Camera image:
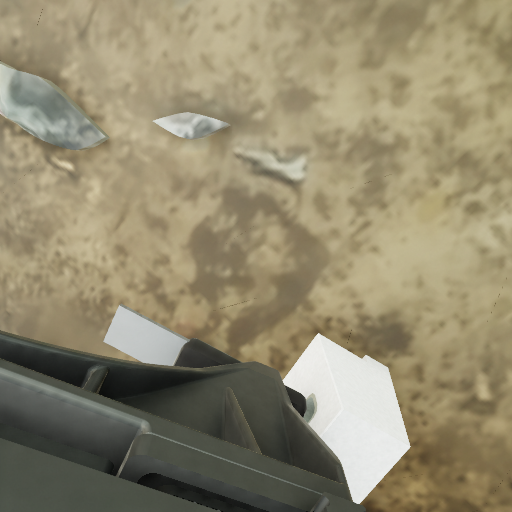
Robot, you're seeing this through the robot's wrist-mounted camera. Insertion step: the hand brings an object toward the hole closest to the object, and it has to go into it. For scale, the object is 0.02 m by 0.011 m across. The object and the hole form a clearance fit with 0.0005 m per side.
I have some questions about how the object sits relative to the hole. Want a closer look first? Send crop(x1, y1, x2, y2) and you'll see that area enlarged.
crop(160, 252, 420, 512)
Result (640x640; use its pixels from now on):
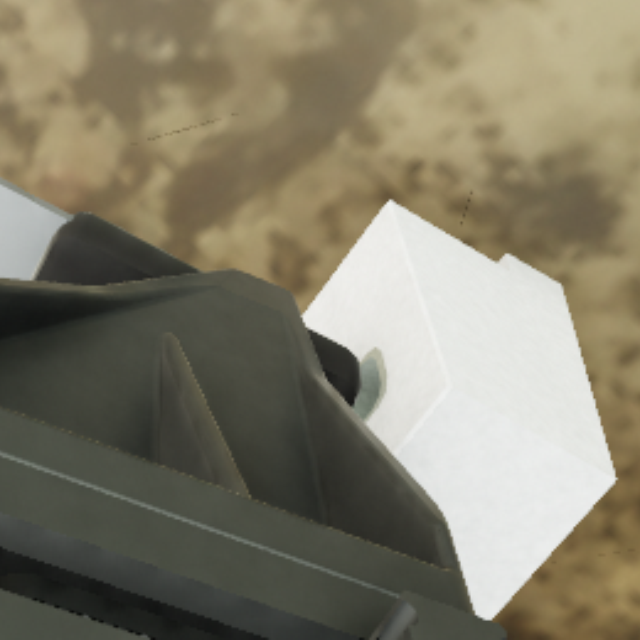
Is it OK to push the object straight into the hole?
No. Swing the object's back end 9° to the near side, pivoting on its leading end. Shift the object 0.003 m to the far side. Then push it straight in.
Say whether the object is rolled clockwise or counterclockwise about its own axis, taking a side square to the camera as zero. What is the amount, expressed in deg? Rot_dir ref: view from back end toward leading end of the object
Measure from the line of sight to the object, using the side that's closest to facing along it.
Clockwise, 32°
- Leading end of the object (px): [341, 416]
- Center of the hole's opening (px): [343, 416]
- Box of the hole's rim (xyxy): [307, 356, 380, 477]
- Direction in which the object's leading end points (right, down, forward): [0.88, 0.47, -0.01]
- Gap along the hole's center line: 0.002 m
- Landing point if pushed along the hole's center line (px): [350, 421]
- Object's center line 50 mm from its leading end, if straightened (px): [78, 273]
